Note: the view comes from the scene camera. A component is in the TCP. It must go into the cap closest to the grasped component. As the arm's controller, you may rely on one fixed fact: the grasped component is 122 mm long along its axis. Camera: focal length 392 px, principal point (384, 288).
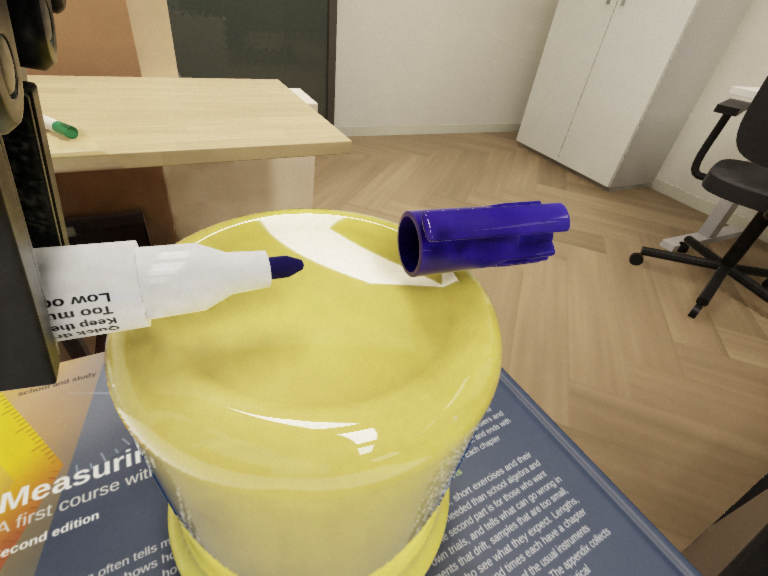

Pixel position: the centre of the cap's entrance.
(408, 244)
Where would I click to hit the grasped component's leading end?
(304, 264)
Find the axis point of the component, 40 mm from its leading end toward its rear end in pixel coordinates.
(59, 293)
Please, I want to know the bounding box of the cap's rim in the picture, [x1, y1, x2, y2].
[398, 216, 419, 272]
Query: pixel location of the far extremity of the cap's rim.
(398, 245)
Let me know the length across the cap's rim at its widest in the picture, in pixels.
56 px
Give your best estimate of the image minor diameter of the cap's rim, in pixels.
20 px
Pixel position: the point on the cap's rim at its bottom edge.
(410, 272)
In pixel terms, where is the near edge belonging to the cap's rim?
(419, 243)
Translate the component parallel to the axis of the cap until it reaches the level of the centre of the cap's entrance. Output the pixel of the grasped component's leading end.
(418, 252)
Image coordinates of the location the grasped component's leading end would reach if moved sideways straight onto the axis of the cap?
(300, 254)
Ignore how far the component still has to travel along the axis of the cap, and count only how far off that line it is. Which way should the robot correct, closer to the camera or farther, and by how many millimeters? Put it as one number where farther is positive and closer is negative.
+5.5 mm
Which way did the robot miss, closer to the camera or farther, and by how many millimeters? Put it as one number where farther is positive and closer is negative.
-5.5 mm
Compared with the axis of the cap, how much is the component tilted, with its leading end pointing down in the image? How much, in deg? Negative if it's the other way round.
-1
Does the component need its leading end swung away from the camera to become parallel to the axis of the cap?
No
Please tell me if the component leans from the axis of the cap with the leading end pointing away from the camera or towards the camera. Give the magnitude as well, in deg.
Away, 10°
